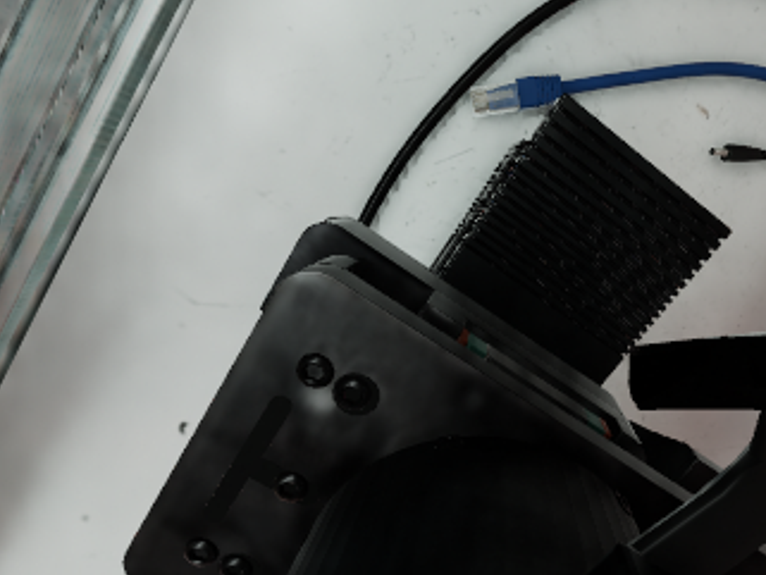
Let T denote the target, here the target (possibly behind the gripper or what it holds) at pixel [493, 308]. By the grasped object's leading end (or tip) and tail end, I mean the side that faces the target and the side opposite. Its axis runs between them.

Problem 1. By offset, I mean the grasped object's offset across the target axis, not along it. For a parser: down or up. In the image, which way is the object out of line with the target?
up
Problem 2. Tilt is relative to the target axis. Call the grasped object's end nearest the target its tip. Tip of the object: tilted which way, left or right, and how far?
10° to the right
